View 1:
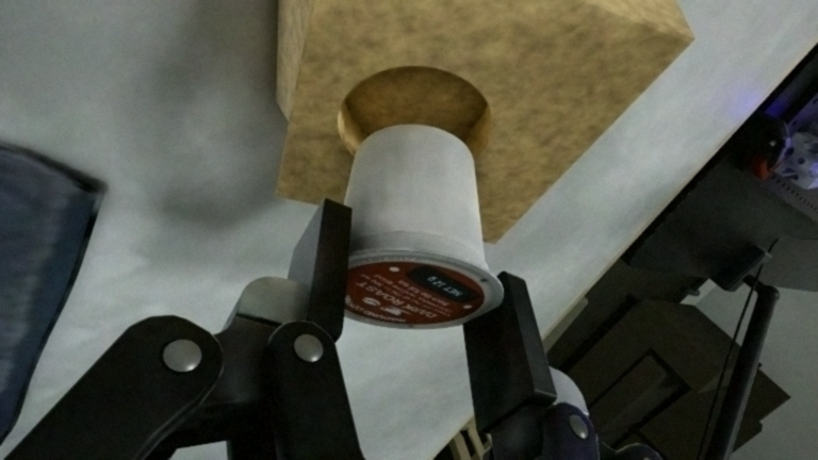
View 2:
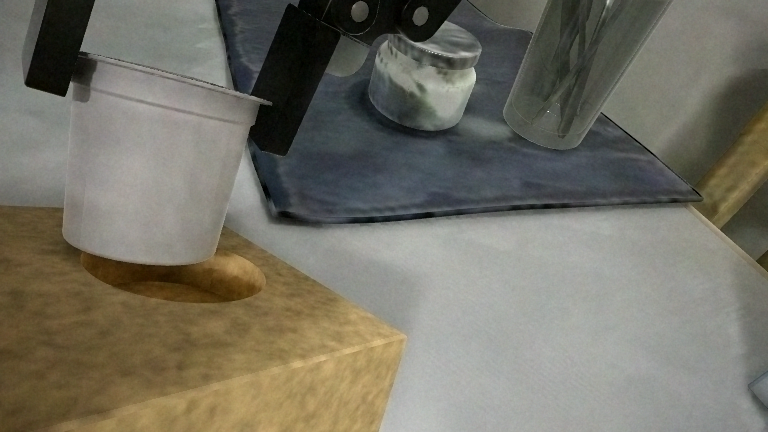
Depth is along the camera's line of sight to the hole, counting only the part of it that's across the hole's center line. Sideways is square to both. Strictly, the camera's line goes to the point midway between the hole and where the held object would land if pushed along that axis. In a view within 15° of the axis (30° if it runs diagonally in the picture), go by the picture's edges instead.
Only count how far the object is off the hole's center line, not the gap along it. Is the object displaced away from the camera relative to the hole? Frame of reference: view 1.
Yes
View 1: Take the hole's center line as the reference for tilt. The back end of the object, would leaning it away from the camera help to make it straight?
No
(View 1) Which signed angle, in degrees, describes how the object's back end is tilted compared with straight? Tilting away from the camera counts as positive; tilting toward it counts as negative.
+2°
